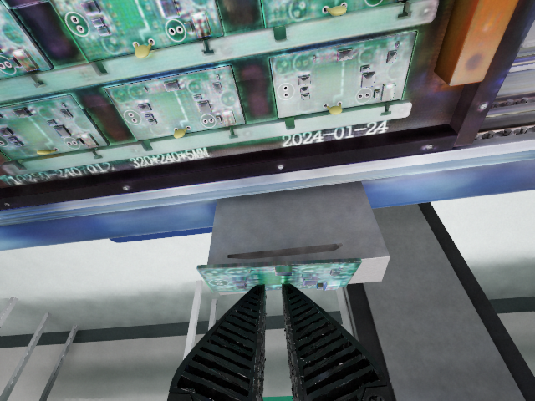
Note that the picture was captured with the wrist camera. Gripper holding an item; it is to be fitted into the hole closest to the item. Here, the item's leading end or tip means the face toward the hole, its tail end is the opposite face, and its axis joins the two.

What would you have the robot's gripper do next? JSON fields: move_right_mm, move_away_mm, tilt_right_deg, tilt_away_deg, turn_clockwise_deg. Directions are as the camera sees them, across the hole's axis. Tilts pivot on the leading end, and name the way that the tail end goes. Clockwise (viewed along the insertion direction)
{"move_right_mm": 7.5, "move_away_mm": 24.4, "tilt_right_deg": -6, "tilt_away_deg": 8, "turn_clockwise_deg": 0}
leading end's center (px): (279, 290)
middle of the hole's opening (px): (283, 252)
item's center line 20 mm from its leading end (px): (279, 276)
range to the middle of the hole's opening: 15.5 cm
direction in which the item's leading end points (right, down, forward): [0.04, 0.59, 0.81]
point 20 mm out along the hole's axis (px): (279, 232)
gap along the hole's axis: 7.0 mm
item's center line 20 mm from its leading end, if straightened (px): (273, 271)
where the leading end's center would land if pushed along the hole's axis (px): (280, 295)
